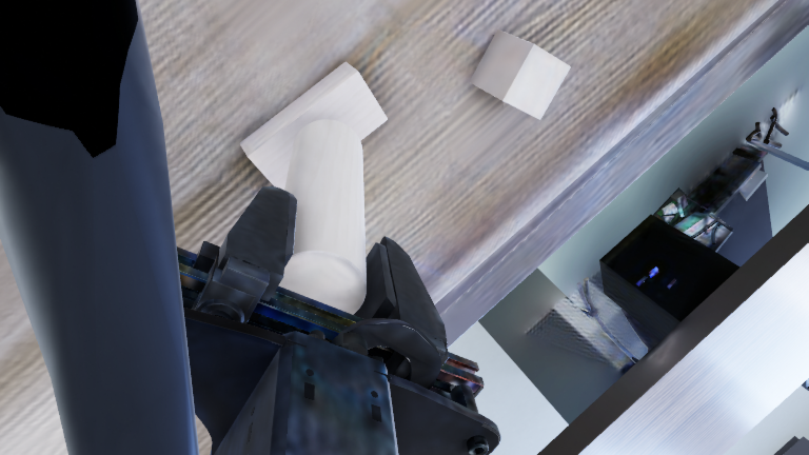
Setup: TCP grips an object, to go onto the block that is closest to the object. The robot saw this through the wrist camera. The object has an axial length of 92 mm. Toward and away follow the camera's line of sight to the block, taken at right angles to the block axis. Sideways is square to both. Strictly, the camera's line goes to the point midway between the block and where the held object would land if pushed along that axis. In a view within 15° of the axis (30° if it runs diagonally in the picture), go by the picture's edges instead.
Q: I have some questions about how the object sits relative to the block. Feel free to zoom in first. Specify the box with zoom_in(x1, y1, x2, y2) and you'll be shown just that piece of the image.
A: zoom_in(180, 0, 560, 380)
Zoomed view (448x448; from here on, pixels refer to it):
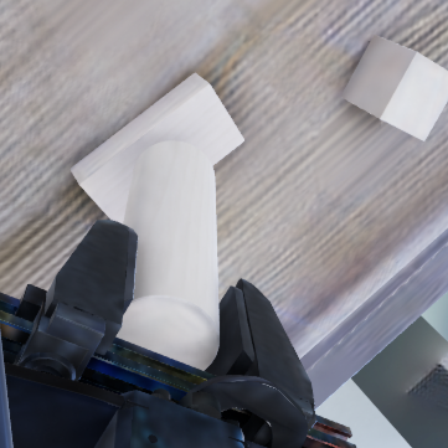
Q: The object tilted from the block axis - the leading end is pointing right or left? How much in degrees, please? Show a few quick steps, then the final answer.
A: Leading end at [174, 178]
50 mm back along its center line: [168, 253]
If it were straight, that would be at [230, 243]
The difference has a component of 53.0 px left
At about 3.27 px/mm, that's 53.0 / 3.27 = 16.2 mm
Its rear end leans asin(16.2 / 50) = 19° that way, so its leading end points right
=> right, 19 deg
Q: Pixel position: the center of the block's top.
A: [166, 161]
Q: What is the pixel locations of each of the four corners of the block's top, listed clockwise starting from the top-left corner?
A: [78, 184], [210, 82], [246, 140], [124, 235]
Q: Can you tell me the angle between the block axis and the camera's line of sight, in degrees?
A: 30 deg
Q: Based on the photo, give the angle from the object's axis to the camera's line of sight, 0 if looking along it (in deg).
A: 27 deg
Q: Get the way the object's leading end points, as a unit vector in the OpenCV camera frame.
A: [-0.07, -0.56, 0.82]
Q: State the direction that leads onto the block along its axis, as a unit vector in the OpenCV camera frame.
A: [-0.45, -0.50, 0.74]
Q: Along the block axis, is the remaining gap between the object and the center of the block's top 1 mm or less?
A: no
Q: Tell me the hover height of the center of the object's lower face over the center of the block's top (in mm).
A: 14.5 mm
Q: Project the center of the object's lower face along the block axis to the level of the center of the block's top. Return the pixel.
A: [160, 163]
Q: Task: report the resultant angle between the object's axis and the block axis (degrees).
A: 23 deg
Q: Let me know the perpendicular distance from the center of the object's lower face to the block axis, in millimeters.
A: 2.2 mm
